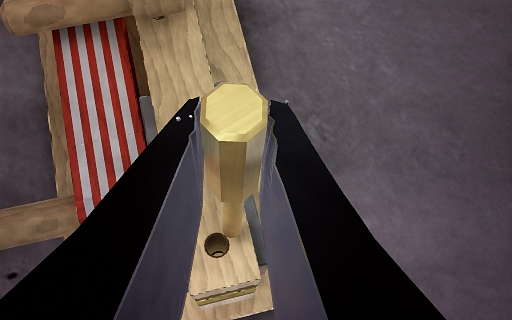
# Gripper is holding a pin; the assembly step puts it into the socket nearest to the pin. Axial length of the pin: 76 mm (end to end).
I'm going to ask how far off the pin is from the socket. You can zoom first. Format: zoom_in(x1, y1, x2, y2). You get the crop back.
zoom_in(180, 170, 280, 270)
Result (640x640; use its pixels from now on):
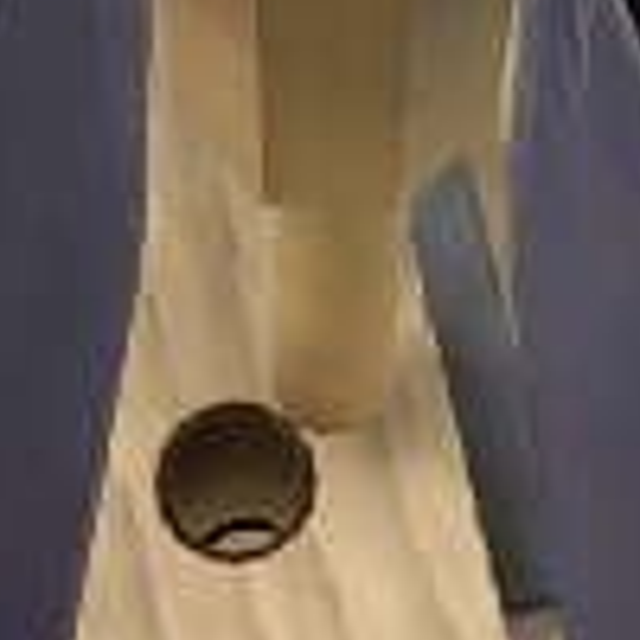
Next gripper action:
Tilt the pin's back end 3° down in the image, pivoting on its bottom. Move the pin 4.4 mm left and 4.6 mm down in the image. Then push it straight in.
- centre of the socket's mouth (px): [235, 480]
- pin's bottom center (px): [330, 382]
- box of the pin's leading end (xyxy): [268, 323, 392, 443]
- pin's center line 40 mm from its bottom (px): [336, 87]
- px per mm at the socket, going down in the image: 20.9
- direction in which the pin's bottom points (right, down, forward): [-0.05, 0.40, 0.92]
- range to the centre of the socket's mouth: 15.7 cm
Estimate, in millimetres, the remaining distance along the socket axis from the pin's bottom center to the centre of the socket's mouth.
Hard to tell when looking along the axis: about 0 to 15 mm. A look from the side would settle it.
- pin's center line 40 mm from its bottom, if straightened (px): [331, 148]
